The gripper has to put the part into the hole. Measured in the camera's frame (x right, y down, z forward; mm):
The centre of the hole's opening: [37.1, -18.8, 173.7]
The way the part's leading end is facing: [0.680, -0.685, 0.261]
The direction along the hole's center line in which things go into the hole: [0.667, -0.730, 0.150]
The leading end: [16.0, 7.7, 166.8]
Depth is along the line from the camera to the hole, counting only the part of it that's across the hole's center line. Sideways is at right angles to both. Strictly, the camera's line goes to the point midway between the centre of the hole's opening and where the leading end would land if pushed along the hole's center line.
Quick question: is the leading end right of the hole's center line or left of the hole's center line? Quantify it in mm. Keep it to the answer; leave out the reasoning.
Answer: Right, 2 mm
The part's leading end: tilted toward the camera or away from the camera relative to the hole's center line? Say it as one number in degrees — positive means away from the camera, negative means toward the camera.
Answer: +7
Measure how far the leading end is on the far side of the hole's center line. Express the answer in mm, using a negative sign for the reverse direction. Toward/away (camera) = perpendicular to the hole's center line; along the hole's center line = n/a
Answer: -2
